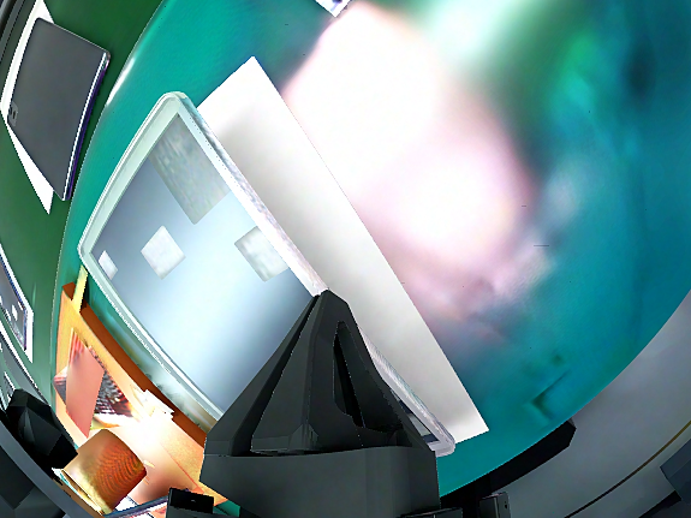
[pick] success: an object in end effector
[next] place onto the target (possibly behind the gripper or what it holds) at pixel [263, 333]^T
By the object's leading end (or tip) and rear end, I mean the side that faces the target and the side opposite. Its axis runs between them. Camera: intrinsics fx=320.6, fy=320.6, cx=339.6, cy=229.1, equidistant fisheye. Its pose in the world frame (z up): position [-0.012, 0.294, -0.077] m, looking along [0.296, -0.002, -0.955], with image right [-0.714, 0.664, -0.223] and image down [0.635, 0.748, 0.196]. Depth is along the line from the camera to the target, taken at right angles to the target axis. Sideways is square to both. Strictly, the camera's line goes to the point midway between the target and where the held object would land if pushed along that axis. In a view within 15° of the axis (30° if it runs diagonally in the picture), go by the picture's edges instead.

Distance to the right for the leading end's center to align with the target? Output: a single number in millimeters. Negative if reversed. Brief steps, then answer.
Leading end at [239, 352], target at [263, 333]
Gap along the axis ≈ 28.1 mm
Pushed straight on, it lands at [259, 331]
Its miss has a component of 4.3 px to the left
Scale that way ≈ 1.46 px/mm
Offset = 4.3 / 1.46 = 2.9 mm
Final answer: +2.9

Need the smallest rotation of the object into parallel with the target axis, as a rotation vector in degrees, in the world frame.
[6, -9, 0]

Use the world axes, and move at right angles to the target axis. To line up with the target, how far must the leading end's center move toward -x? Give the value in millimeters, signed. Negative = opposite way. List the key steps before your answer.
Move to the right ≈ 3.0 mm, along [-0.11, 0.99, 0.00]
Move away from the viewer ≈ -1.4 mm, along [0.99, 0.11, 0.00]
x: 3.0 × -0.11 + -1.4 × 0.99 = -1.7 mm
Final answer: +1.7

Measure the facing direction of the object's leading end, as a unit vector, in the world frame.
[-0.16, -0.11, -0.98]

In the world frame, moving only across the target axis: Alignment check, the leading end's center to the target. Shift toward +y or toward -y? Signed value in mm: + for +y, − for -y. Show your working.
Move to the right ≈ 3.0 mm, along [-0.11, 0.99, 0.00]
Move away from the viewer ≈ -1.4 mm, along [0.99, 0.11, 0.00]
y: 3.0 × 0.99 + -1.4 × 0.11 = 2.8 mm
Final answer: +2.8

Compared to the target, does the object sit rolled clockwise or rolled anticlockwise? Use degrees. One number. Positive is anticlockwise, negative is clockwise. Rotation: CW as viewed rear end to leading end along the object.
+1

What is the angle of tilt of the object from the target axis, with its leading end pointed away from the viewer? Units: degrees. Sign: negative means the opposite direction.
-10

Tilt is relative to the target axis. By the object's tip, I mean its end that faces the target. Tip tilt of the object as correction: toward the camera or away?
As correction, the tip should be tilted 10° away from the camera.

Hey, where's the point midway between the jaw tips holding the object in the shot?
[330, 299]

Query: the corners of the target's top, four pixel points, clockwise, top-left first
[253, 55], [489, 430], [287, 482], [99, 223]

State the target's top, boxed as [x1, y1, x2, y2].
[99, 55, 489, 482]
